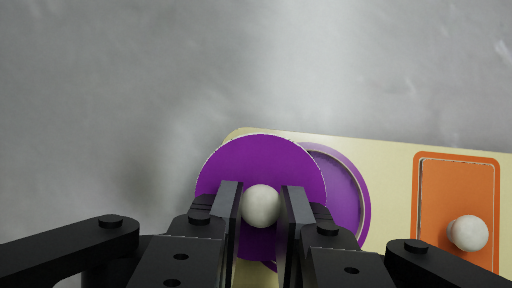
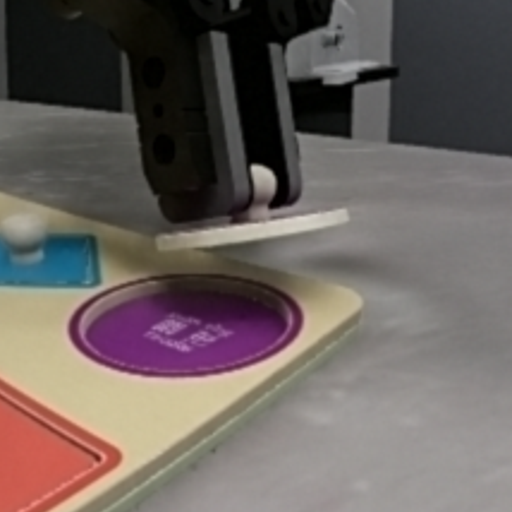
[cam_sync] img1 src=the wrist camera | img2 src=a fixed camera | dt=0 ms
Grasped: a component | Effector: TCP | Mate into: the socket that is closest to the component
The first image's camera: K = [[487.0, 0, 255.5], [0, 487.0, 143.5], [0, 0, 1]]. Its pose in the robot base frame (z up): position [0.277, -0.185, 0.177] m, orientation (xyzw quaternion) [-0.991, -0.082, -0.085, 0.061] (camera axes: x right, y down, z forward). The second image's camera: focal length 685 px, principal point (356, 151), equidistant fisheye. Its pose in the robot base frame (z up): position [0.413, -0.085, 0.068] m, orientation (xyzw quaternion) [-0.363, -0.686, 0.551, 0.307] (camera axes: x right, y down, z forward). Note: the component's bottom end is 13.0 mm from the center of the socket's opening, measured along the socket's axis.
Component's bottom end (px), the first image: (260, 196)
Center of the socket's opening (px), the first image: (306, 209)
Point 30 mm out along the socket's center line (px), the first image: (334, 212)
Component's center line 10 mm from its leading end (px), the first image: (260, 205)
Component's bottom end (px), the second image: (253, 236)
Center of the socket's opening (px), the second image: (185, 317)
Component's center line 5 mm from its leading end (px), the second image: (249, 213)
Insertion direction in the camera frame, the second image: [-0.02, 0.98, 0.20]
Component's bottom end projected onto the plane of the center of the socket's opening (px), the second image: (254, 290)
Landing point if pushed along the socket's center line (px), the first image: (253, 196)

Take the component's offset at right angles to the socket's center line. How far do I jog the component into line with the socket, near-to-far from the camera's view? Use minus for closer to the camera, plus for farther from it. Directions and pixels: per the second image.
-13 mm

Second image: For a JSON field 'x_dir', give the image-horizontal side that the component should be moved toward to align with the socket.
left

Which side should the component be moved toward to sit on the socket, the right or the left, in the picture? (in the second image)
left

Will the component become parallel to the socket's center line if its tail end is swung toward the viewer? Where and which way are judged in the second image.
Yes

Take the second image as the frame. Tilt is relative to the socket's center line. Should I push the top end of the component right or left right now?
Right

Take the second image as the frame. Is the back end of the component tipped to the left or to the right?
left

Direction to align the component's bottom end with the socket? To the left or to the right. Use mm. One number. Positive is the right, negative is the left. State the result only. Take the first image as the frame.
19

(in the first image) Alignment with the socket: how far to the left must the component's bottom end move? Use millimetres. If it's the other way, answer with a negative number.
-19
